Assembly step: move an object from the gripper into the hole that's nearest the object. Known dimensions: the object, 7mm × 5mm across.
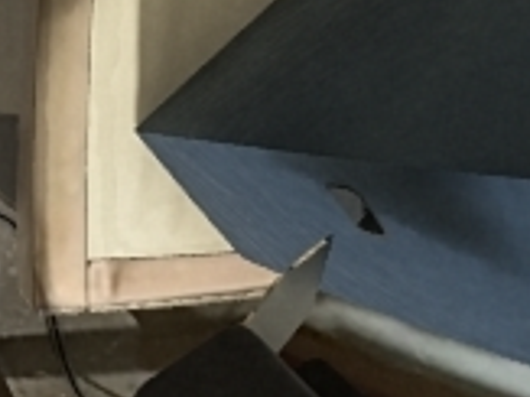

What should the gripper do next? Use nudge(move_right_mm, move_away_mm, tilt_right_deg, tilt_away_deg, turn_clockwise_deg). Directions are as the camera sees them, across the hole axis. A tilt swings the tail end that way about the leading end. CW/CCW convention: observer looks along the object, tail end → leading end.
nudge(0.4, 5.8, -6, 2, -2)
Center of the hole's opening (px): [357, 211]
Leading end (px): [332, 235]
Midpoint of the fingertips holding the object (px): [235, 380]
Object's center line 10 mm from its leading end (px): [282, 305]
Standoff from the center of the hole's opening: 6.4 mm
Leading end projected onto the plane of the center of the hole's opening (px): [366, 196]
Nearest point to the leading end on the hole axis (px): [325, 248]
